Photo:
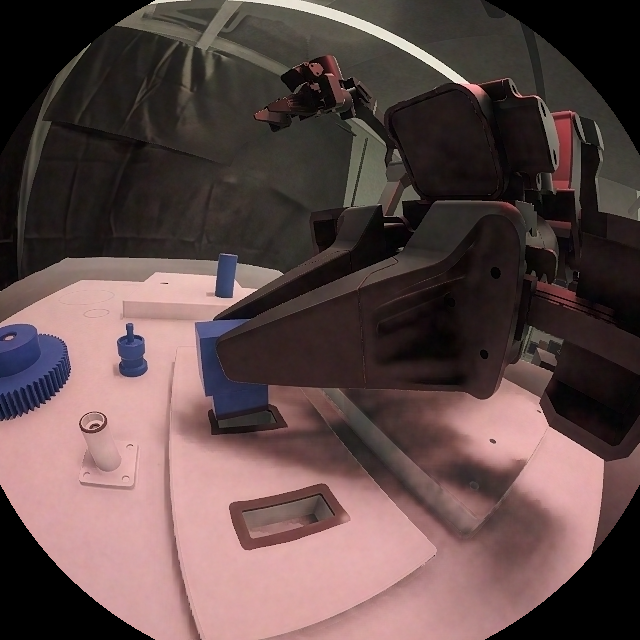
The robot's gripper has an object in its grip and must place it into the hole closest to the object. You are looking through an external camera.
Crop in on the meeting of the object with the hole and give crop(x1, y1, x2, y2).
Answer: crop(160, 310, 300, 450)
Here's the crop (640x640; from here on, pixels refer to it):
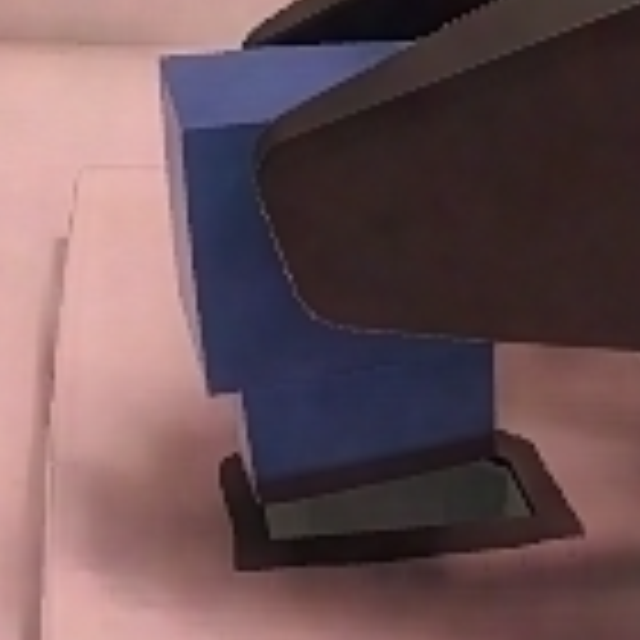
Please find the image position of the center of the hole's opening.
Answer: [391, 482]
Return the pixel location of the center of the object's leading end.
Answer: [363, 448]
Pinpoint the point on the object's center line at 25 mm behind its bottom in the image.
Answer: [345, 102]
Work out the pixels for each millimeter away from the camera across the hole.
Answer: 8.8
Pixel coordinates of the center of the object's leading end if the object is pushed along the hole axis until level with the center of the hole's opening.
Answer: [362, 484]
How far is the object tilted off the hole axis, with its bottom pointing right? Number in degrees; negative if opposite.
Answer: 5.2
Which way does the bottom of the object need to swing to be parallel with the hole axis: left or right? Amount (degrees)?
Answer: Left, 5.2°
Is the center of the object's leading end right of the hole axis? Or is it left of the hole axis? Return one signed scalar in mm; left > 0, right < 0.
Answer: 2.0
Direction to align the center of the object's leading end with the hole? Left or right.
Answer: Right
